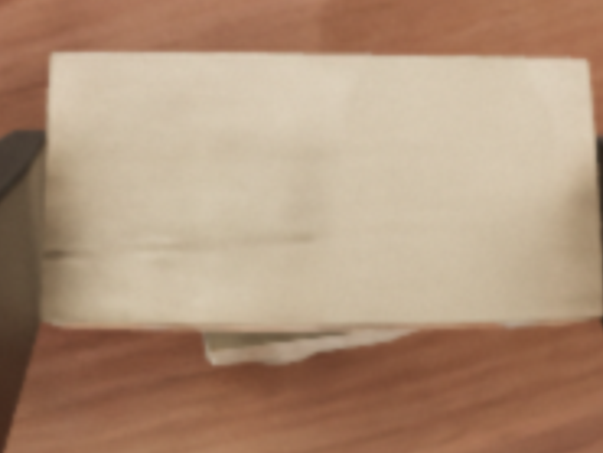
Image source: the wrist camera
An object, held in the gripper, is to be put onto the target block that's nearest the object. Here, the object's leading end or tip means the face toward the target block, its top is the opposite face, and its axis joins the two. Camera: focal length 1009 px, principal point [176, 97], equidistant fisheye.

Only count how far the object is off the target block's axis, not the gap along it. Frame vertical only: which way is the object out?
Toward the top
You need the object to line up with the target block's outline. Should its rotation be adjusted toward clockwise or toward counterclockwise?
It should be adjusted toward counterclockwise.
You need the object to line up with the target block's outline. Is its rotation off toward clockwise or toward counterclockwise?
It's off toward clockwise.
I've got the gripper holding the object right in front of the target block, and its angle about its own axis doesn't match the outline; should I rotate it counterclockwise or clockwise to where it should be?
Rotate it 8° counterclockwise.
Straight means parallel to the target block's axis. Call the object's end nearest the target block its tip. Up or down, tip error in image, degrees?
Up 2°
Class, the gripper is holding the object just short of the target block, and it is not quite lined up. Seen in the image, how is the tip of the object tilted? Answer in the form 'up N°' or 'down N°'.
up 2°
